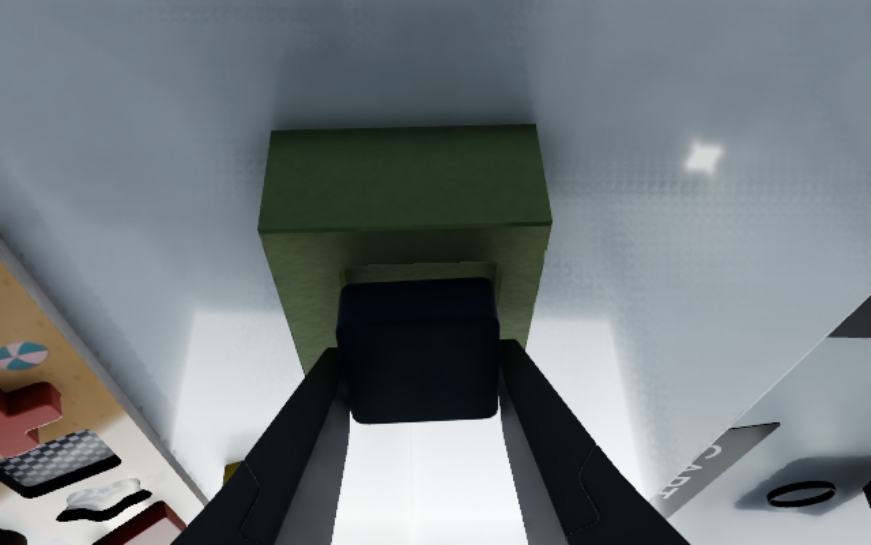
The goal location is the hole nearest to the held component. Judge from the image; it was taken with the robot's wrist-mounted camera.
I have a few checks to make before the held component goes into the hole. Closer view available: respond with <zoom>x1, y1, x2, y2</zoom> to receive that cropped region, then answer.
<zoom>250, 130, 590, 470</zoom>
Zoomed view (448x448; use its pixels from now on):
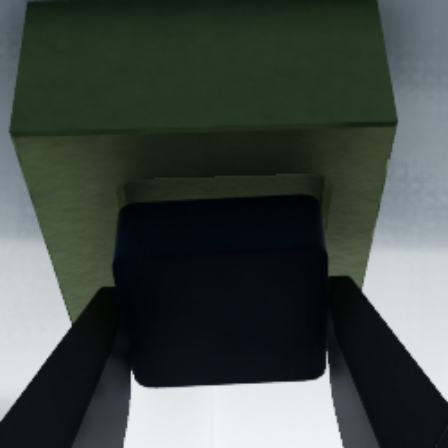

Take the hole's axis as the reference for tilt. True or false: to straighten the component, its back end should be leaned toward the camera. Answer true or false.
false

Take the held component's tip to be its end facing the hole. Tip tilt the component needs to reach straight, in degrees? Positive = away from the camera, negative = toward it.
-13°

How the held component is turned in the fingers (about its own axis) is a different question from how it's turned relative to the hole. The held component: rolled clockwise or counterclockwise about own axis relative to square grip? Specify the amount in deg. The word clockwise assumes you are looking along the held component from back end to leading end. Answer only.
0°

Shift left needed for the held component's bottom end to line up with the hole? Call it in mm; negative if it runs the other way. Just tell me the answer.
-0.4

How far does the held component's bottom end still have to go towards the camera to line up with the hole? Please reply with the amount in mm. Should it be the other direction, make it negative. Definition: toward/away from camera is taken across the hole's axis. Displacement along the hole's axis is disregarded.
+0.3

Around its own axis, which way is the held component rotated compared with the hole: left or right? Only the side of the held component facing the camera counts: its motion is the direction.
left

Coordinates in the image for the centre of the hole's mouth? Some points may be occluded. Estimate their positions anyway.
(225, 235)

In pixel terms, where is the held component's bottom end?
(224, 268)

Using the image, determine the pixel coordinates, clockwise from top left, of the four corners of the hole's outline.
(113, 179), (334, 172), (319, 282), (134, 288)

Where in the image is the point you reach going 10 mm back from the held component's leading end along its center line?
(225, 314)

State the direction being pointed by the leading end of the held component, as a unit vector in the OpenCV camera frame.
[-0.02, -0.66, 0.75]

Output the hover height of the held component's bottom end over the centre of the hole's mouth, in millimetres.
6.1

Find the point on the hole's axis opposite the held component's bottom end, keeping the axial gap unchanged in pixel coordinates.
(226, 266)

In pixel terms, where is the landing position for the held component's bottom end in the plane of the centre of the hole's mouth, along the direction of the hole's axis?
(223, 237)
